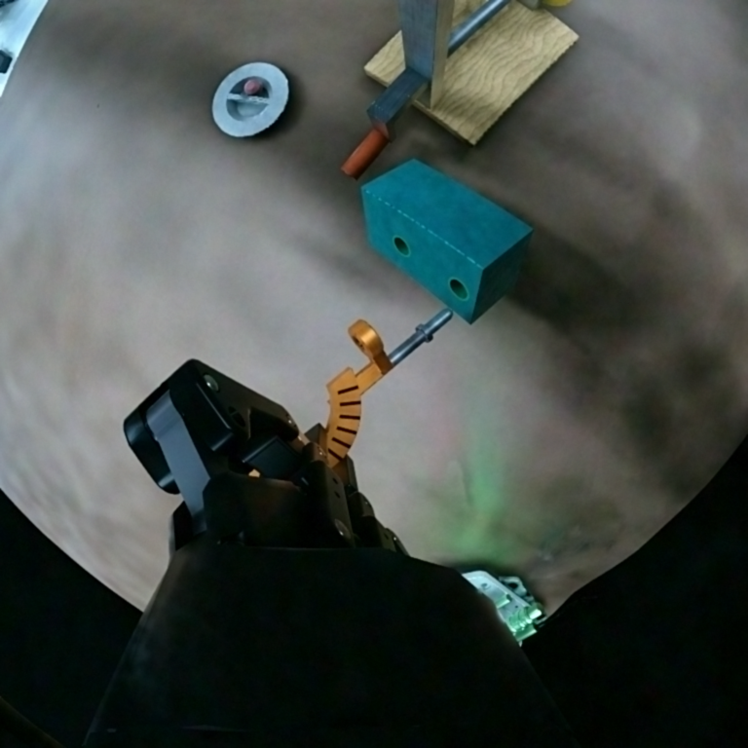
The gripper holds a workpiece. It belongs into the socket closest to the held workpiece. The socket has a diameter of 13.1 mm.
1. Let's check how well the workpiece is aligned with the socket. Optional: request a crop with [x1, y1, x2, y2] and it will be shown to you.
[380, 250, 500, 370]
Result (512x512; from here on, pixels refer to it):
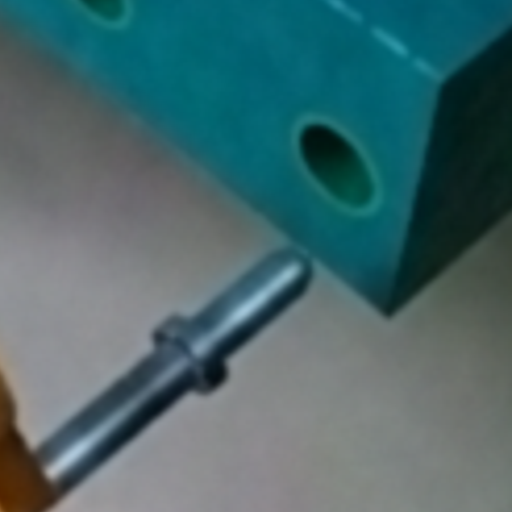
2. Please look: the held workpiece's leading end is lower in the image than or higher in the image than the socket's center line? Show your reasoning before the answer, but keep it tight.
Leading end at [301, 261], socket at [336, 165]
Gap along the axis ≈ 12.0 mm
Pushed straight in, it lands at [361, 210]
Its miss has a component of 51.1 px down in the image
Scale that way ≈ 7.56 px/mm
Offset = 51.1 / 7.56 = 6.8 mm
Answer: lower
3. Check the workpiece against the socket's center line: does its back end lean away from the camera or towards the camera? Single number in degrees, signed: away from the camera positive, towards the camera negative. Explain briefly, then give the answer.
Leading end at [301, 261]
30 mm back along its center line: [133, 402]
If it were straight, that would be at [136, 398]
The difference has a component of 5.0 px away from the camera
At about 2.71 px/mm, that's 5.0 / 2.71 = 1.8 mm
Its back end leans asin(1.8 / 30) = 3° that way, so its leading end points towards the camera
Answer: 3
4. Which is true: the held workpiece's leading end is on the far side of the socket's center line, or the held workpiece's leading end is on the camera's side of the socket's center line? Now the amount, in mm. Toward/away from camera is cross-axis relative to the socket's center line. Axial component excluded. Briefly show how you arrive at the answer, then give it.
Leading end at [301, 261], socket at [336, 165]
Gap along the axis ≈ 12.0 mm
Pushed straight in, it lands at [361, 210]
Its miss has a component of 8.8 px away from the camera
Scale that way ≈ 3.78 px/mm
Offset = 8.8 / 3.78 = 2.3 mm
Answer: far side, 2.3 mm
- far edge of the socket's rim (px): [317, 181]
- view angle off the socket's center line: 59 deg
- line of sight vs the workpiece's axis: 66 deg
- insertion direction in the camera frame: [0.75, -0.62, 0.21]
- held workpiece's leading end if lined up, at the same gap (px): [274, 215]
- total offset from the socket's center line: 7.1 mm
